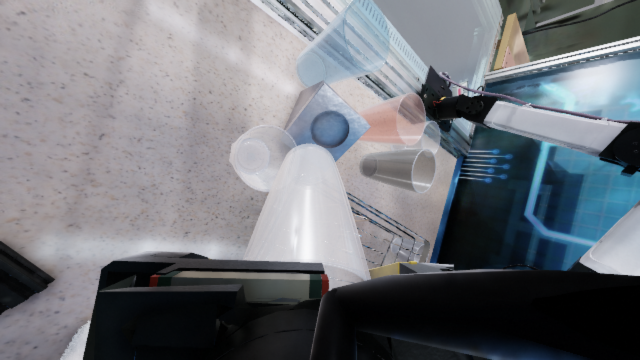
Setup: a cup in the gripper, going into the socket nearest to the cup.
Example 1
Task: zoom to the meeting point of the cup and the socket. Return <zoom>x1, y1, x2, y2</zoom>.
<zoom>170, 70, 400, 300</zoom>
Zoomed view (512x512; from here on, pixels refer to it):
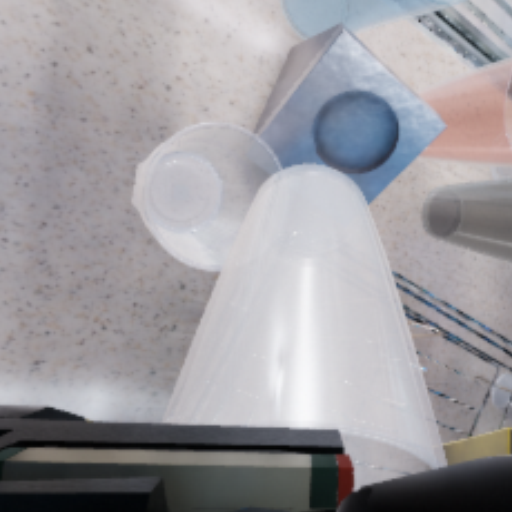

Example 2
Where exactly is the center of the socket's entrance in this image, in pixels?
(355, 134)

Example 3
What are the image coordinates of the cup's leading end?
(310, 213)

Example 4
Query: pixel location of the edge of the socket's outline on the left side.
(312, 137)

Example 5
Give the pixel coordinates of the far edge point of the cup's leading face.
(315, 256)

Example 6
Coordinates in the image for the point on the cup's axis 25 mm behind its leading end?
(309, 243)

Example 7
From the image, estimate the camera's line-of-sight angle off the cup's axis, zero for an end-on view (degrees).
35

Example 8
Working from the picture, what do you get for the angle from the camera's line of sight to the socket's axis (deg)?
21

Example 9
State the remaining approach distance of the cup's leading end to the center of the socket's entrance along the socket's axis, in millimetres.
Unclear from this far: probably 103 to 136 mm. A closer look would help.

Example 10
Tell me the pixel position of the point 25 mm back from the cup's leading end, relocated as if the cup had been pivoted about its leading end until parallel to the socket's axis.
(309, 240)

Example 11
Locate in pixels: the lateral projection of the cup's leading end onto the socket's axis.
(368, 211)

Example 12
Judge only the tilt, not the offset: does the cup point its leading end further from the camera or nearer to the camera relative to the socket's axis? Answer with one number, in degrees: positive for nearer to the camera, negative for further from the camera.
4

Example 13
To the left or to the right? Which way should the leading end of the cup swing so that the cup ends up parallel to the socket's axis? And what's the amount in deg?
0°
